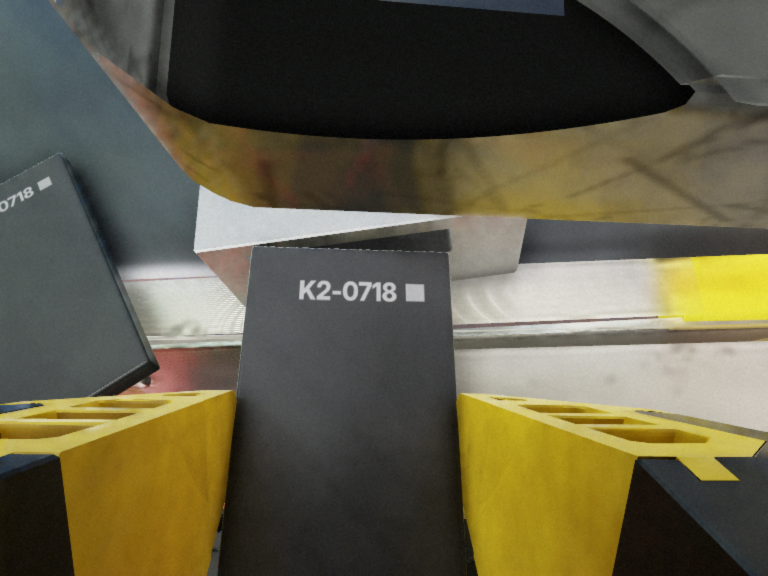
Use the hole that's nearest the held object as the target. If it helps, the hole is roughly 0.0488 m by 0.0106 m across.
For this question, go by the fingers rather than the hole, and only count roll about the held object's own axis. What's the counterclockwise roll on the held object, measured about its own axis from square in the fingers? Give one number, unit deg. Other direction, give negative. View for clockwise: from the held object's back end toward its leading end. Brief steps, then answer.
Across its leading end, its midline runs from (253, 251) to (446, 257)
Square in the fingers, that would run from (253, 250) to (446, 257)
So it's rolled about 1° counterclockwise
=> 1
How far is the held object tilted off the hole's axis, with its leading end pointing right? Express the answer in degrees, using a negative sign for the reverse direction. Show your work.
Leading end at (351, 254)
50 mm back along its center line: (345, 485)
If it were straight, that would be at (364, 483)
The difference has a component of 18.9 px left
At about 5.26 px/mm, that's 18.9 / 5.26 = 3.6 mm
Its back end leans asin(3.6 / 50) = 4° that way, so its leading end points right
=> 4
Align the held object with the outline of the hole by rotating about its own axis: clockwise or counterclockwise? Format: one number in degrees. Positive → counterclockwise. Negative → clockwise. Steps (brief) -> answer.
Across its leading end, its midline runs from (253, 251) to (446, 257)
Matched to the hole, that would run from (258, 259) to (448, 248)
So it's rolled about 12° clockwise
=> 12
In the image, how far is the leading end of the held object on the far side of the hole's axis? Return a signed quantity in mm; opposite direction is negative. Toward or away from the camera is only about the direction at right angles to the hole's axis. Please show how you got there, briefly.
Leading end at (351, 254), hole at (350, 253)
Gap along the axis ≈ 3.1 mm
Pushed straight in, it lands at (350, 242)
Its miss has a component of 11.1 px towards the camera
Scale that way ≈ 2.17 px/mm
Offset = 11.1 / 2.17 = 5.1 mm
=> -5.1
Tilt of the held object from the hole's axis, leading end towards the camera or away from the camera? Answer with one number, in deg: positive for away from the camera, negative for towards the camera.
-3
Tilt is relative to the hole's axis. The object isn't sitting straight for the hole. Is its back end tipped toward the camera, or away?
Away
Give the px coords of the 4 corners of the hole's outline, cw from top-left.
(245, 256), (451, 228), (452, 251), (260, 276)
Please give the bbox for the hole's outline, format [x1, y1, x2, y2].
[245, 228, 452, 276]
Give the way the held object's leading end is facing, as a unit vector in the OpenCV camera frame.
[0.00, -0.92, 0.40]
